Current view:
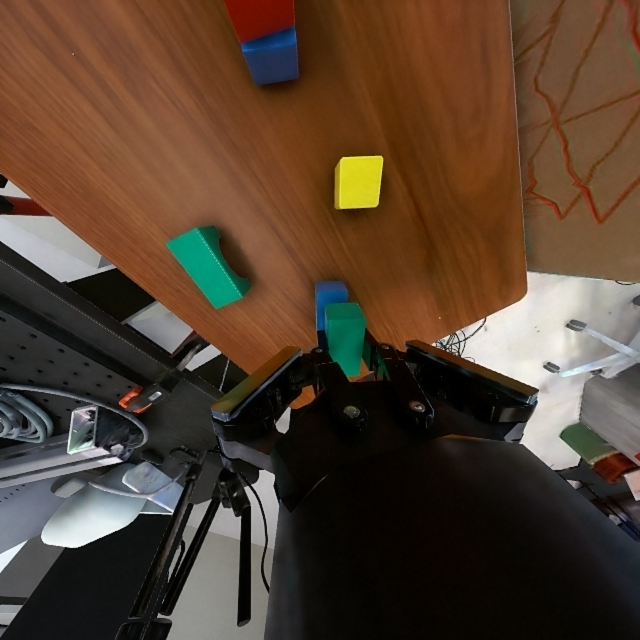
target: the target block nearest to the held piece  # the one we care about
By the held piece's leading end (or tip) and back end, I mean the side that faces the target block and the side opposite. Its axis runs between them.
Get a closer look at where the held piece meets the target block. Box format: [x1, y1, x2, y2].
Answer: [290, 240, 420, 370]
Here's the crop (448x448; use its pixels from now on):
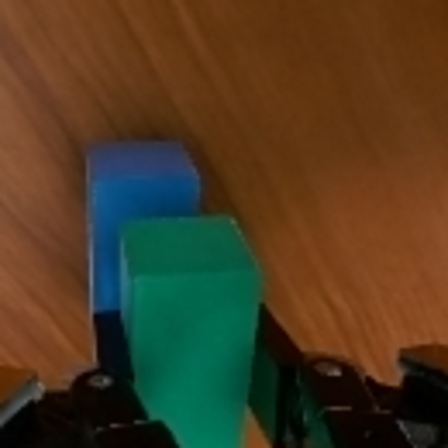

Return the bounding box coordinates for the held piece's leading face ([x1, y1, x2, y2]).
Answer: [119, 213, 233, 400]

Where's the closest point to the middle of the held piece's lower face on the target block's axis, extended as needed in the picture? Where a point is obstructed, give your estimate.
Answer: [147, 296]

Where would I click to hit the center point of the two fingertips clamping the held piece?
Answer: [176, 341]

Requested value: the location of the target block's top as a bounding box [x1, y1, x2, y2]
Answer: [88, 174, 201, 366]

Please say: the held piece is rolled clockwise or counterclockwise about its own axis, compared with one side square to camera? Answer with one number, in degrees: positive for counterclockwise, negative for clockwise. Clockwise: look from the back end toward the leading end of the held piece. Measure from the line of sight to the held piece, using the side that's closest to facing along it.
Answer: -14

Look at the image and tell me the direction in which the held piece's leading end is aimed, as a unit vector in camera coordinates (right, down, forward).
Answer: [-0.05, -0.51, 0.86]

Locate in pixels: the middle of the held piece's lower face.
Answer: [172, 314]

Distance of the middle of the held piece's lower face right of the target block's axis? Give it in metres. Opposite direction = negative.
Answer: 0.0051

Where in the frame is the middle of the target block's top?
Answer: [143, 277]

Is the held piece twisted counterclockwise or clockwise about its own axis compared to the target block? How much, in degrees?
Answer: 0°

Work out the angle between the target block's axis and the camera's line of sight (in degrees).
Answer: 31

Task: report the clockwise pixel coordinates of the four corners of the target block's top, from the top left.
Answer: [88, 178], [201, 174], [189, 361], [94, 366]

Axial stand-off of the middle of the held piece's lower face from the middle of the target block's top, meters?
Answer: 0.0097 m

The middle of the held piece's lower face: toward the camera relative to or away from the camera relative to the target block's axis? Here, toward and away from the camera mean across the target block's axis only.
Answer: away

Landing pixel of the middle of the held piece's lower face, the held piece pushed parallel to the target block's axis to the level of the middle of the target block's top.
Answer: [167, 296]
